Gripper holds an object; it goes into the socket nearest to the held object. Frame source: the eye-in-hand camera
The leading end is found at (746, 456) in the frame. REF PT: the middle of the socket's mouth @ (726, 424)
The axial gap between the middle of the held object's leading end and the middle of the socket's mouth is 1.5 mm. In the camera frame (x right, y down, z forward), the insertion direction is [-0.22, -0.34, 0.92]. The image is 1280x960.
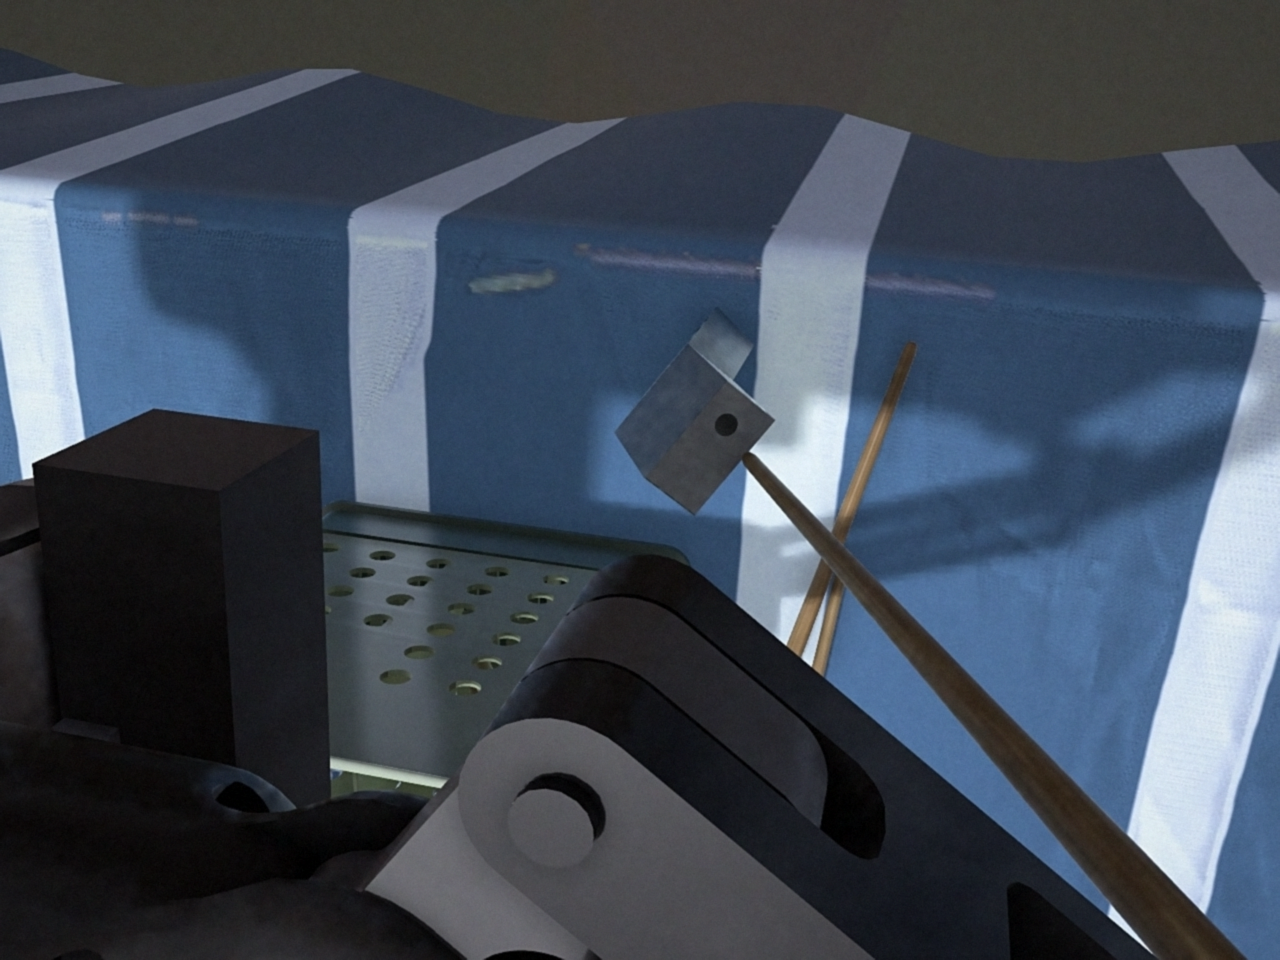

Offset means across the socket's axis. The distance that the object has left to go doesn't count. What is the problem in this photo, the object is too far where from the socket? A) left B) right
B
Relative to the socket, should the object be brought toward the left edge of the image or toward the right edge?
It should be brought toward the left edge.
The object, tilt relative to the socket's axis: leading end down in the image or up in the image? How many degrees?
0°
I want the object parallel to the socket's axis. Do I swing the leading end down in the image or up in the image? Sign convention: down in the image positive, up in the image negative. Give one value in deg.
0
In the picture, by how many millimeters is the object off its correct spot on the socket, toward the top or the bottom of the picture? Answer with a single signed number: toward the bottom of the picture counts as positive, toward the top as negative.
+8.2 mm
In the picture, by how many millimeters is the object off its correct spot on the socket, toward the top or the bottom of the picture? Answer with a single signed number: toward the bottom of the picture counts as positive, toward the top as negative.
+8.2 mm
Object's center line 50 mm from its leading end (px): (816, 534)
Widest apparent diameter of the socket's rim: 24 px
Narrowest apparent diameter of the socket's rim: 22 px
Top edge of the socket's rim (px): (726, 413)
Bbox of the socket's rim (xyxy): [714, 413, 737, 436]
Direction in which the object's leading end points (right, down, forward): [-0.22, -0.34, 0.91]
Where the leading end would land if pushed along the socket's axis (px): (744, 454)
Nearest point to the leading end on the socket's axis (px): (728, 426)
